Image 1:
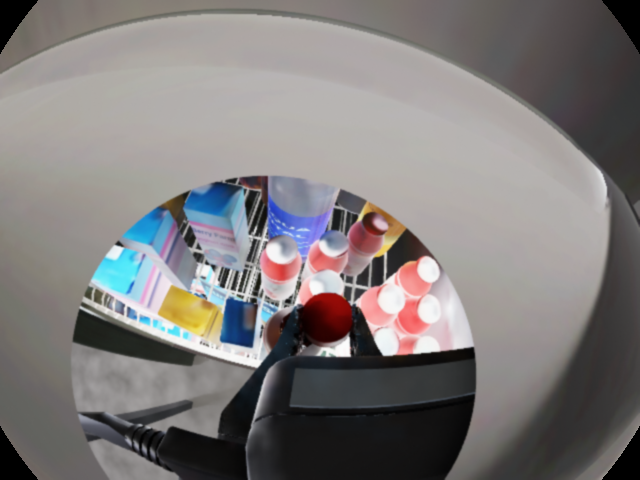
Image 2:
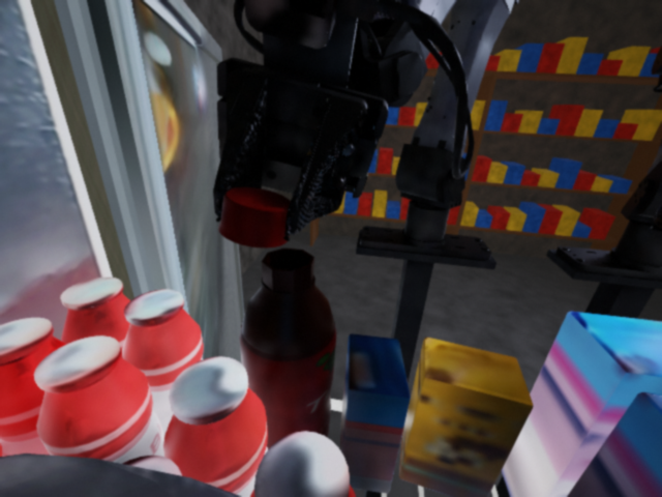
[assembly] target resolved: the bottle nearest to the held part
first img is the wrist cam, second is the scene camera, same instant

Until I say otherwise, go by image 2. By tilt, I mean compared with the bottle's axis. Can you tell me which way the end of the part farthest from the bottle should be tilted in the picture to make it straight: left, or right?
Left
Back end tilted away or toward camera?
toward
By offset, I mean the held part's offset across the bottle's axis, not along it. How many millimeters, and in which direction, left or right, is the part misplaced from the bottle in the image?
14.7 mm, left
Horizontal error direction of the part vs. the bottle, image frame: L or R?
L
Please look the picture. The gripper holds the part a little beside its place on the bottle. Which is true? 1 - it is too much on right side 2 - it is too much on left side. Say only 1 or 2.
2
